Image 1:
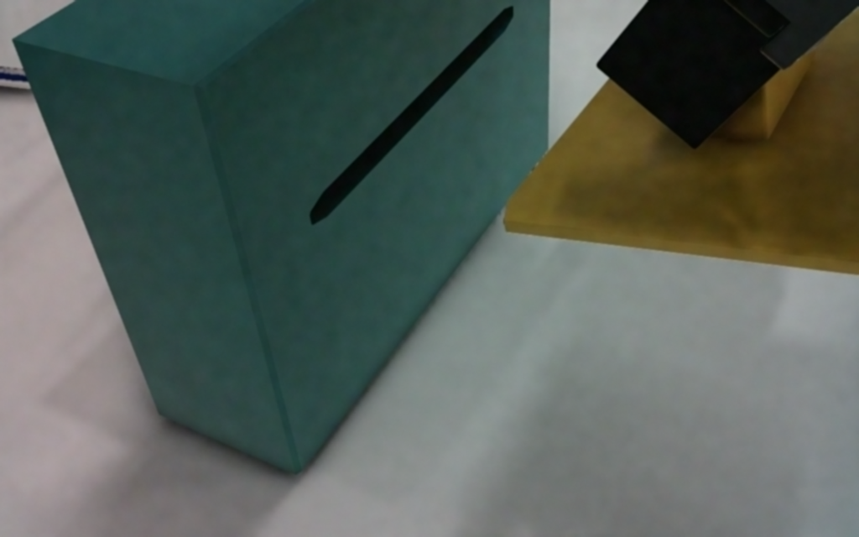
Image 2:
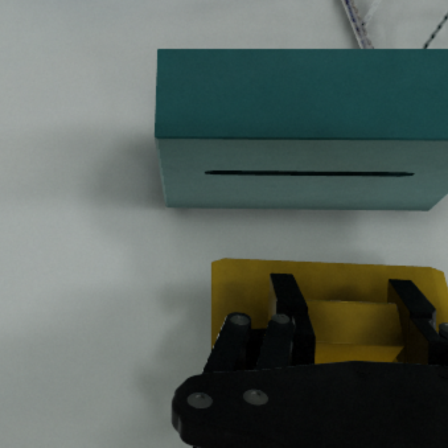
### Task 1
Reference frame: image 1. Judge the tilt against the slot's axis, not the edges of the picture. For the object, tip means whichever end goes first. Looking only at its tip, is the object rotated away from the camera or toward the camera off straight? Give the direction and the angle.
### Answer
Away from the camera, 8°
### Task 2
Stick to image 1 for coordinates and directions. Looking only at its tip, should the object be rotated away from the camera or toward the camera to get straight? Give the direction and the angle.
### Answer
Toward the camera, 8°
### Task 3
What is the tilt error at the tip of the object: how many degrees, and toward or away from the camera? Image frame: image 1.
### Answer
8° away from the camera
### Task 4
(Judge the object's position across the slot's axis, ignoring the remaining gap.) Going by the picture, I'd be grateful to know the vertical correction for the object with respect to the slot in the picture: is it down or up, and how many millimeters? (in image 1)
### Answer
Down, 6.4 mm
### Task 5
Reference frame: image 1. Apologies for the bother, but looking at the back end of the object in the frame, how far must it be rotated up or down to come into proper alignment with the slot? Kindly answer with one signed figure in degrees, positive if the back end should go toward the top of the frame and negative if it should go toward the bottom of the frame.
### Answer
-9°
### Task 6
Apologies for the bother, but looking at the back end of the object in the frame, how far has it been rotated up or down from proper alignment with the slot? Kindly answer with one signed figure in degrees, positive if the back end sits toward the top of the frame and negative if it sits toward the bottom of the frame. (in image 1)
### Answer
+9°
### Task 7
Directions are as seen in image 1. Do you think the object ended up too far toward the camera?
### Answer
Yes
